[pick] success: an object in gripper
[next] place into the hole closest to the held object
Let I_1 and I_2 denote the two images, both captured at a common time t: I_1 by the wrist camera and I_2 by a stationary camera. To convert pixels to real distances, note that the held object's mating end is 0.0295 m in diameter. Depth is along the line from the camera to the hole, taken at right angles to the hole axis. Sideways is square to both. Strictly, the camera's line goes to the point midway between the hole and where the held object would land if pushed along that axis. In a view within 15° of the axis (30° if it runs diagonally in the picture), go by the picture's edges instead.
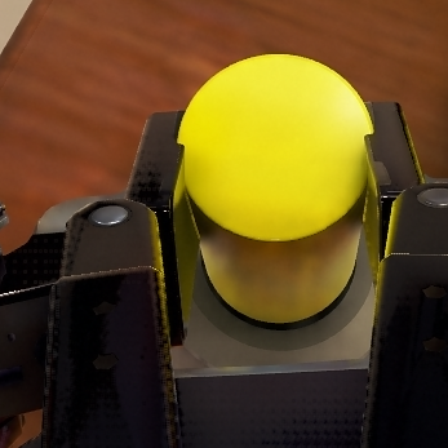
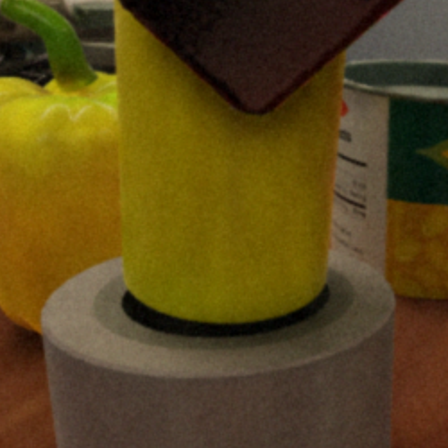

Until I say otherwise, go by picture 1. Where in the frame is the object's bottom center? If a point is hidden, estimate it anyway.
(280, 245)
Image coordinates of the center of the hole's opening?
(279, 251)
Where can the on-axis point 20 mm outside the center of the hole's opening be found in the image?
(290, 214)
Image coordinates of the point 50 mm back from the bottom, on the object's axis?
(275, 160)
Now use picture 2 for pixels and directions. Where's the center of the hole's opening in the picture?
(230, 294)
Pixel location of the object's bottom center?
(228, 273)
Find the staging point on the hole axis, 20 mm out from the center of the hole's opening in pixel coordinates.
(224, 171)
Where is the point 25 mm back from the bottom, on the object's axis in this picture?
(232, 121)
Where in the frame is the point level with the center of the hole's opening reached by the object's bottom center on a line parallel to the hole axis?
(229, 294)
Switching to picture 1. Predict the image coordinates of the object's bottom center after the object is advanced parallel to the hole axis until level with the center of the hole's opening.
(278, 251)
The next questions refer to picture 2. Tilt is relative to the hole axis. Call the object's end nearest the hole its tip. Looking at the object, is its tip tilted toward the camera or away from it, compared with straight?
away
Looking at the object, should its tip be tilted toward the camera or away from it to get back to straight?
toward
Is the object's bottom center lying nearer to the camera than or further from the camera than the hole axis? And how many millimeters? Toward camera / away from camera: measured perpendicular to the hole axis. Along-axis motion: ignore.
nearer, 0.2 mm
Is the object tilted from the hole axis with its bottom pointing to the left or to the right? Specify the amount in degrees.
left, 3°
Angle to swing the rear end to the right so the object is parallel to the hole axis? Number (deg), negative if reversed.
-3
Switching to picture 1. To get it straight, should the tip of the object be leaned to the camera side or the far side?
Lean it 6° to the camera side.
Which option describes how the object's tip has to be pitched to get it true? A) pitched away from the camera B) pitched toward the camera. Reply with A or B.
B
